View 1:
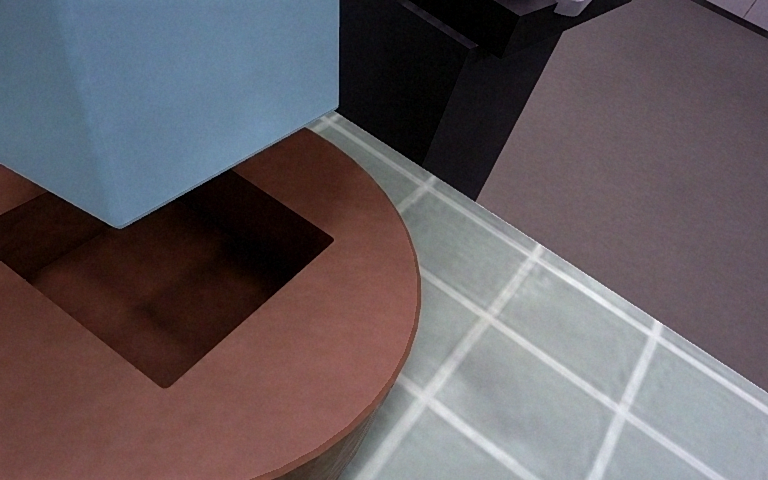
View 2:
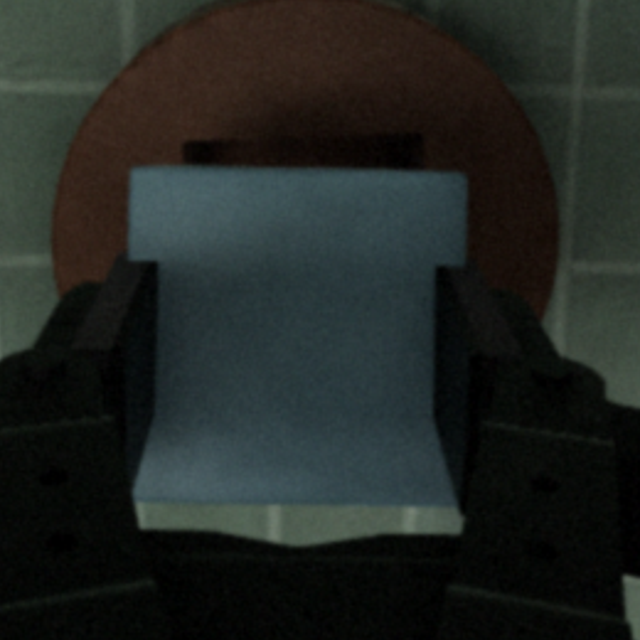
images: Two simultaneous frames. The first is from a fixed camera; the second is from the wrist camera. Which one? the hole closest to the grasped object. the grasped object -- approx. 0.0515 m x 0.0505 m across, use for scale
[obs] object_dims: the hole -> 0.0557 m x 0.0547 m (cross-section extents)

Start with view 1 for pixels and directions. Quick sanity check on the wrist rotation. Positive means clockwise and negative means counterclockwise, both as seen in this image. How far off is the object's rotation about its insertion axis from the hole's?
3°
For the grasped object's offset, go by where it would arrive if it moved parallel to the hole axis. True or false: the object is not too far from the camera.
True
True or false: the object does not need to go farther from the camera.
False
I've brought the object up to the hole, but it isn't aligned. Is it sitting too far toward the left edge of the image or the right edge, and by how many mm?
The left edge, 4.6 mm
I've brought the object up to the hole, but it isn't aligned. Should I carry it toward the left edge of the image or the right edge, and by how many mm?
The right edge, 4.6 mm
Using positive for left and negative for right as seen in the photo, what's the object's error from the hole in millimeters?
+4.6 mm
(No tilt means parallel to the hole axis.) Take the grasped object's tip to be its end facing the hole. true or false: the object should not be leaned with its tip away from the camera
false
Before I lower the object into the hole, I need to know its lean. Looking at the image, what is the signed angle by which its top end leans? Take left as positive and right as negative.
10°
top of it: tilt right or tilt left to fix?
right
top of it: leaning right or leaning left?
left
